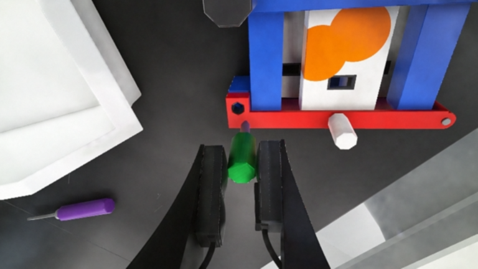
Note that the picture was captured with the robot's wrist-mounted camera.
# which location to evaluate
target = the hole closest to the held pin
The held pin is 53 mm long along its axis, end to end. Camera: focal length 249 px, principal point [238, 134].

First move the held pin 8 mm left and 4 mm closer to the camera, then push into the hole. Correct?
No. Swing the held pin's rear end 3° left, pivoting on its leading end. Then make that move, and guide it straight in.
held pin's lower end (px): [245, 122]
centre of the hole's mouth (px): [237, 108]
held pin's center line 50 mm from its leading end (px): [241, 169]
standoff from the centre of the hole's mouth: 10 mm
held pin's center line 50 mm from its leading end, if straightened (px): [235, 169]
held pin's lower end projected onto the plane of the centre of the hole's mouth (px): [247, 115]
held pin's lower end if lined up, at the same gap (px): [236, 114]
